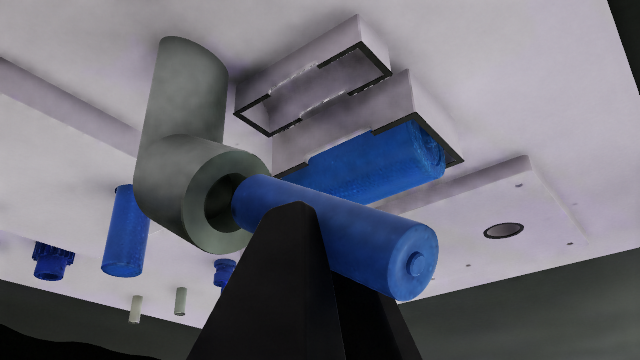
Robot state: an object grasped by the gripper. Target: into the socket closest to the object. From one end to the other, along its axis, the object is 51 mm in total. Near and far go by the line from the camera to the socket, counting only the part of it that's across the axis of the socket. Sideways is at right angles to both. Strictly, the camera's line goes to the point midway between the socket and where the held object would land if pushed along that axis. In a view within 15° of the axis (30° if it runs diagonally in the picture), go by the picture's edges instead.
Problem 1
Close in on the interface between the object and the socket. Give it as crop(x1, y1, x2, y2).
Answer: crop(160, 70, 420, 330)
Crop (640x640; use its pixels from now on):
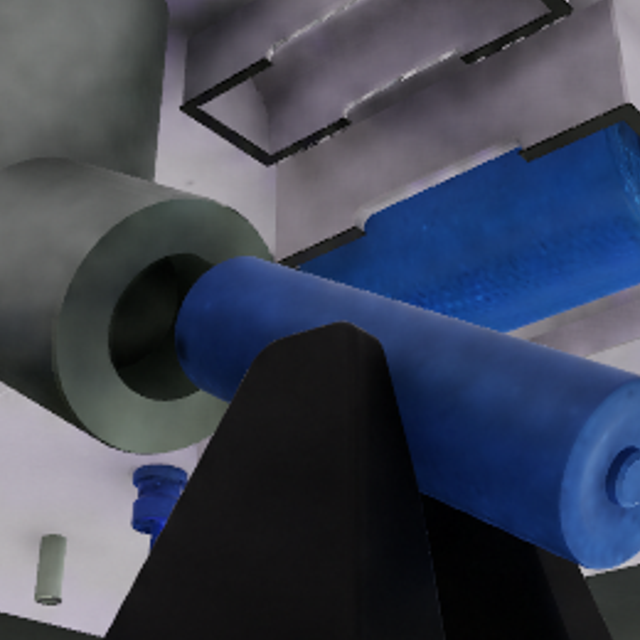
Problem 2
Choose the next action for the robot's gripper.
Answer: Shift the object 2.5 mm down in the image and 1.9 mm toward the camera. Then push it straight in.
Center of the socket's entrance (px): (176, 327)
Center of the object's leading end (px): (233, 325)
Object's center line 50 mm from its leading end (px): (627, 473)
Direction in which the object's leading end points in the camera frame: [-0.66, -0.18, 0.73]
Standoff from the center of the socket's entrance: 6.1 mm
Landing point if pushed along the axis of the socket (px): (200, 311)
